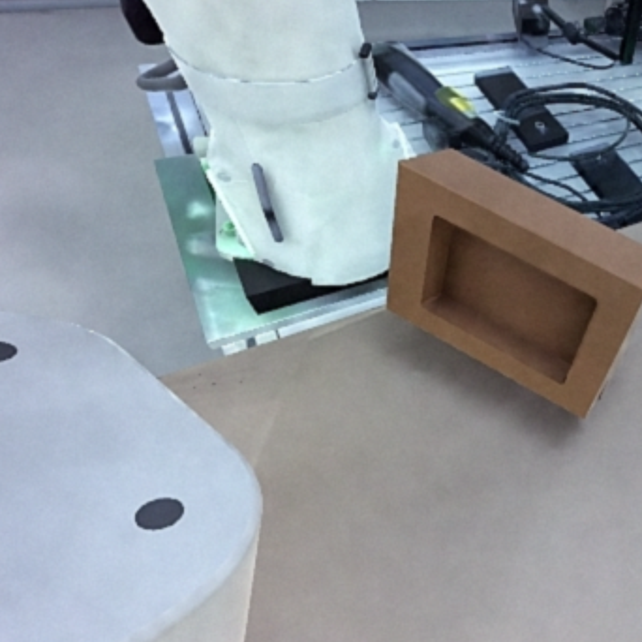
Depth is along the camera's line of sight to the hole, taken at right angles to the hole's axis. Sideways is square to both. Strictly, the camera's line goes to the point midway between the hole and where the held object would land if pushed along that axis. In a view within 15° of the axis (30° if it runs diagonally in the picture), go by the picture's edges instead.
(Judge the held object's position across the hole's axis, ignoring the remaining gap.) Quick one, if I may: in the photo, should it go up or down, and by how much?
Down, 15 mm
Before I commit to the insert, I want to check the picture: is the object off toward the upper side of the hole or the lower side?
It's off toward the upper side in the picture.
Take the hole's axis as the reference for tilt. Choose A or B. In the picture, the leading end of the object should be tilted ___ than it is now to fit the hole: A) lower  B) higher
B
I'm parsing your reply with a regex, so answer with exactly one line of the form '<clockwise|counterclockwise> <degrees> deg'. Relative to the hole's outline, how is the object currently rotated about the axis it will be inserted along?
clockwise 3 deg
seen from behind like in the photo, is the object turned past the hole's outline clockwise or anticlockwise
clockwise
